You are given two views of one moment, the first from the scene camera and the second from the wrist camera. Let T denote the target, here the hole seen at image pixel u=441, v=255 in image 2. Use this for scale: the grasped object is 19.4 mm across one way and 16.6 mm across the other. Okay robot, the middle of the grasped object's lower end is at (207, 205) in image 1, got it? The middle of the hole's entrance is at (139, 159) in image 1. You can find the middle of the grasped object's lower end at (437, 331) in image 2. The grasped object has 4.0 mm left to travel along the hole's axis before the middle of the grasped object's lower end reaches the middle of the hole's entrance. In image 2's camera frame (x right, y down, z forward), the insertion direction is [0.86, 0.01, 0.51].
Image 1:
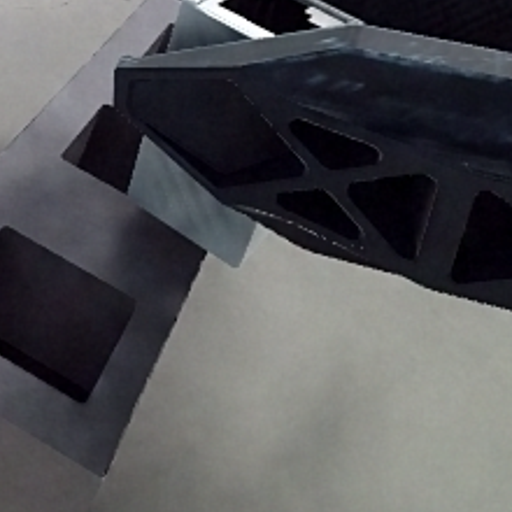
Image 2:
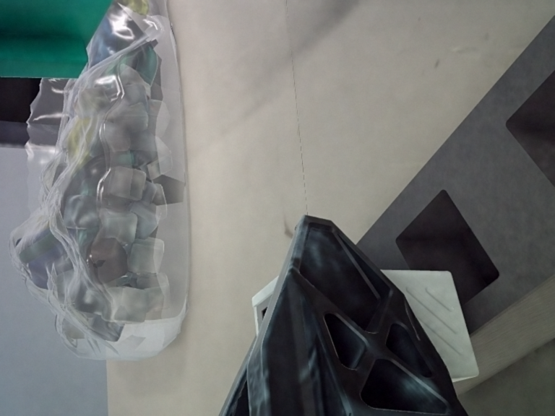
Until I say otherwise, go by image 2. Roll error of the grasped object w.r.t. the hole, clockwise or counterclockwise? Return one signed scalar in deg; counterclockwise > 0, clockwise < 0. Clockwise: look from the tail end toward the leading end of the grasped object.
-13
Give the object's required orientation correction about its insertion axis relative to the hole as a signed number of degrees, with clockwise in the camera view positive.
-13°
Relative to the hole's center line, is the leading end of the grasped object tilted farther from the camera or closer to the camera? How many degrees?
Closer, 6 deg
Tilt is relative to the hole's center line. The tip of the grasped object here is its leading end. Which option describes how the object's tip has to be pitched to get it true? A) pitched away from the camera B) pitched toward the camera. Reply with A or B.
A
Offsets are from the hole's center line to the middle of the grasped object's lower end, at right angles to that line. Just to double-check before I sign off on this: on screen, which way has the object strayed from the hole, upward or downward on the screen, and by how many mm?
Downward, 14.6 mm
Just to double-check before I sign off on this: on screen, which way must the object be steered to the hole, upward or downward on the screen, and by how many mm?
Upward, 14.6 mm
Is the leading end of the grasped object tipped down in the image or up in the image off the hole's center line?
Down
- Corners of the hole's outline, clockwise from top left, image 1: (104, 102), (213, 161), (179, 224), (59, 157)
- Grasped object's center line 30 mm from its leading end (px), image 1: (265, 41)
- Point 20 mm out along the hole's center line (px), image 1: (184, 62)
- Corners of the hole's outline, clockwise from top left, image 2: (443, 187), (501, 275), (439, 323), (394, 240)
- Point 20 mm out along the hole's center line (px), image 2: (365, 260)
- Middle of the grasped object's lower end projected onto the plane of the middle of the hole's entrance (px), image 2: (451, 329)
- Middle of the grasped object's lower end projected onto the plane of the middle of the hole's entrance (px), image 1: (197, 224)
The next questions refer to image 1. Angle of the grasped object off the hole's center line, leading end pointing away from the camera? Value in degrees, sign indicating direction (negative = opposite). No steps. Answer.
3
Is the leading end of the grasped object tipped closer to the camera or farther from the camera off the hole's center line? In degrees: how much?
Farther, 3 deg
